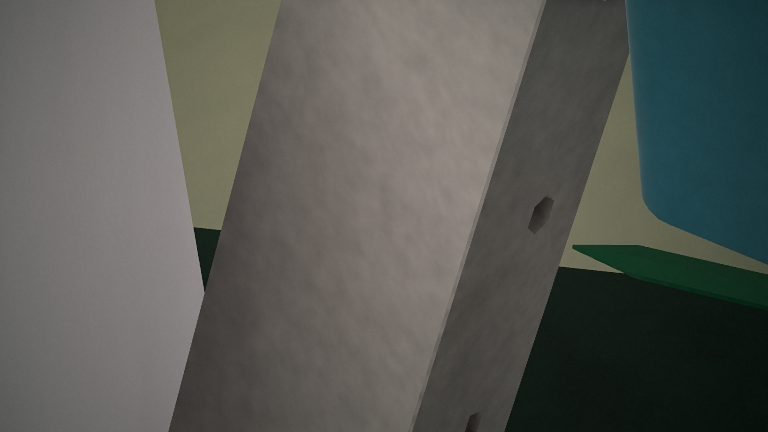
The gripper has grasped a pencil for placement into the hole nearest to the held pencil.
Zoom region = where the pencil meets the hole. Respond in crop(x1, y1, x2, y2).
crop(480, 140, 700, 360)
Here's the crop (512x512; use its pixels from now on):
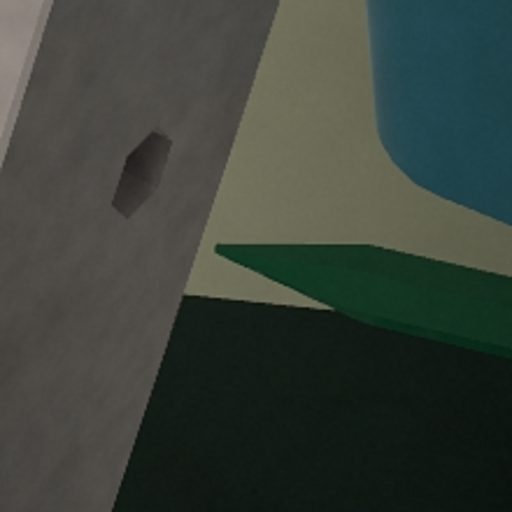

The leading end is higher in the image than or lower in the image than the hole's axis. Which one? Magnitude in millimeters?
3.1 mm lower

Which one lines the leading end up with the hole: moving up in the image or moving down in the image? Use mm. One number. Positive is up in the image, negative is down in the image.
3.1

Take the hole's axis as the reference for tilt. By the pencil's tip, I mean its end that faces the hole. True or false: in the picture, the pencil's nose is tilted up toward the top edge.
False

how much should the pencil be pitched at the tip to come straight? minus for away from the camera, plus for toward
+16°

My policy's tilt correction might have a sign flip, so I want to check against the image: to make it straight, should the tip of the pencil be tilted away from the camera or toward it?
The tip should be tilted toward the camera.
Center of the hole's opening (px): [142, 172]
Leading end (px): [217, 248]
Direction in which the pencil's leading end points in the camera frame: [-0.72, -0.17, 0.67]
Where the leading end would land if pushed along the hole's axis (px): [130, 205]
